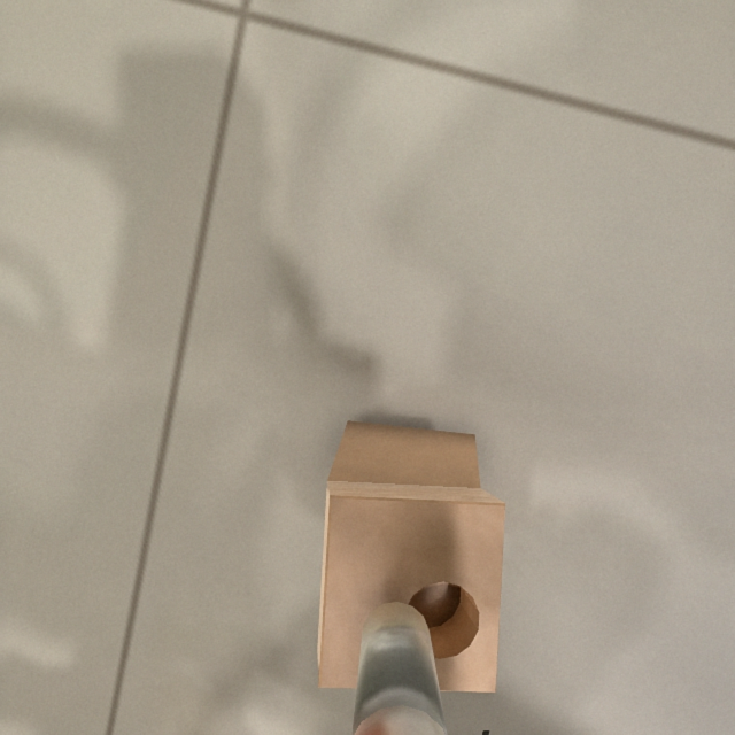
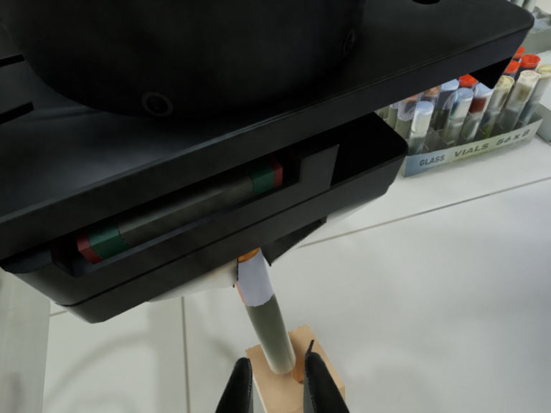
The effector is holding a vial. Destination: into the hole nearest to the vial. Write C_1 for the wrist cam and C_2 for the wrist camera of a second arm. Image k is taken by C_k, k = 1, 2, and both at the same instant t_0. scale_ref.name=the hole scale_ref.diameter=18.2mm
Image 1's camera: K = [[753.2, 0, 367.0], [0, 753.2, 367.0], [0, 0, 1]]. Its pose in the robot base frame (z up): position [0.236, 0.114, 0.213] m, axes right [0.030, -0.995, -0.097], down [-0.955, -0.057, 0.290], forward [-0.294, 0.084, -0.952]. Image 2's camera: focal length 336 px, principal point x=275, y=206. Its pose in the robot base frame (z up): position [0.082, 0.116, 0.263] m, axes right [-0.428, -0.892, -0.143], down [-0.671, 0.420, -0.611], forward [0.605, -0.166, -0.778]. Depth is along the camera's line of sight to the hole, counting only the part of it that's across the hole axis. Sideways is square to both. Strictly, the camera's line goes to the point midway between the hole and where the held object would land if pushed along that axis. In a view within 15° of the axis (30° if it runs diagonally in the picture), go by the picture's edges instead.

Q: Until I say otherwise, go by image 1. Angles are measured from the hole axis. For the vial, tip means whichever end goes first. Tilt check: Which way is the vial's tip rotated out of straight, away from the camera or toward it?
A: The tip is rotated 2° away from the camera.
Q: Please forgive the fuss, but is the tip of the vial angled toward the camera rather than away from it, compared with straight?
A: No
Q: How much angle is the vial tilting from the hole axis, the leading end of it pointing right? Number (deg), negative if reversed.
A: 5
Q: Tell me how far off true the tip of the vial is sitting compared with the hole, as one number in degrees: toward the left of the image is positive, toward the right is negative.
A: -5°
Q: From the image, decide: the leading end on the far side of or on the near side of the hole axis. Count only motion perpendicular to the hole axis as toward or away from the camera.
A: near side
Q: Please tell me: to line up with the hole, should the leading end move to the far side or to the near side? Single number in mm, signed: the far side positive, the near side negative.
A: 6.5
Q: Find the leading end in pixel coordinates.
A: x=395, y=634
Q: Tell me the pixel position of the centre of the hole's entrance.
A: x=441, y=620
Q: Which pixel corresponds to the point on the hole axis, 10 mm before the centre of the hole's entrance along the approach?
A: x=449, y=634
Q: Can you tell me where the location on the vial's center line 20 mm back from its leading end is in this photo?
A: x=396, y=669
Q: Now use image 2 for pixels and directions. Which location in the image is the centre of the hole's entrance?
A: x=306, y=369
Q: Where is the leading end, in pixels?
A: x=282, y=362
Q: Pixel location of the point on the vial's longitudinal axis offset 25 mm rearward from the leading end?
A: x=272, y=333
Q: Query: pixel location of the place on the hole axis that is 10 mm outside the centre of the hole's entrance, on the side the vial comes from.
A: x=305, y=358
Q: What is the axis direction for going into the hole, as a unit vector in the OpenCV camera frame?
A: [0.13, 0.85, 0.51]
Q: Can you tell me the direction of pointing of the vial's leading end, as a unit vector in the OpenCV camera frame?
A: [0.22, 0.81, 0.54]
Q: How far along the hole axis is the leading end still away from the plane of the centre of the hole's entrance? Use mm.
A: 13.7 mm
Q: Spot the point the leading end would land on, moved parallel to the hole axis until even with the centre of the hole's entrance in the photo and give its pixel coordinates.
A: x=285, y=377
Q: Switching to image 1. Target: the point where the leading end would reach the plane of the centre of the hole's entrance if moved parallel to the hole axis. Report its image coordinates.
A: x=388, y=615
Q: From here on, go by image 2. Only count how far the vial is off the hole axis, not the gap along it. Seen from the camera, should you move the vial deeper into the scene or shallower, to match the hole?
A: Deeper
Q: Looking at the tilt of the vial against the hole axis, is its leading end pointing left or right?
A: right
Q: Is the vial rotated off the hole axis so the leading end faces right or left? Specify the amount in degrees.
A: 6 degrees right
